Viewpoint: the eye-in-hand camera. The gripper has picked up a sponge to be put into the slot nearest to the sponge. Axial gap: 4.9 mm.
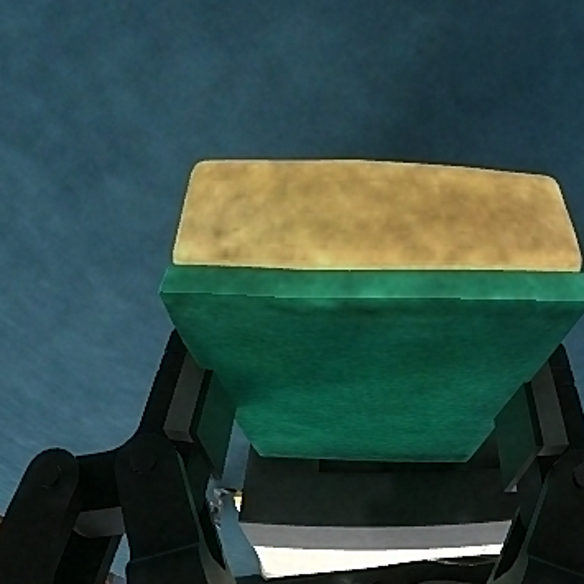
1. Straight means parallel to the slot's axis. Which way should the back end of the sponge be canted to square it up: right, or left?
It should be canted left.
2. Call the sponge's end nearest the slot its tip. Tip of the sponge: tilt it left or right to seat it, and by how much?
Right by 3°
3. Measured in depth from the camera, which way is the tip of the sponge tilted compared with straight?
Away from the camera
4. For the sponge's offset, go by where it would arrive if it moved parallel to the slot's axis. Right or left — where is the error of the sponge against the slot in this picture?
Left
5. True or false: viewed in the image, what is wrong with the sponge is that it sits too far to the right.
False
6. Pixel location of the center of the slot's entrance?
[421, 431]
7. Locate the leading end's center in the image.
[363, 424]
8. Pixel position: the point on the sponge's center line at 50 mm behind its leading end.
[366, 361]
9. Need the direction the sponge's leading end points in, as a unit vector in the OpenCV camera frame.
[0.02, 0.55, 0.83]
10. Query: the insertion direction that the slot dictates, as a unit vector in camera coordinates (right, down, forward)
[0.04, 0.76, 0.65]
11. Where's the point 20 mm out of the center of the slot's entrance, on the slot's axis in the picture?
[427, 396]
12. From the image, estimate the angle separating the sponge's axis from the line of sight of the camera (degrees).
17°
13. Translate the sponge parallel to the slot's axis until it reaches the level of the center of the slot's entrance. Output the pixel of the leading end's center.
[363, 432]
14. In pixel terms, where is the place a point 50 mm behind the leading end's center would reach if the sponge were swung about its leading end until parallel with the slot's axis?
[362, 315]
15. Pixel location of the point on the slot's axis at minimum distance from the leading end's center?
[423, 423]
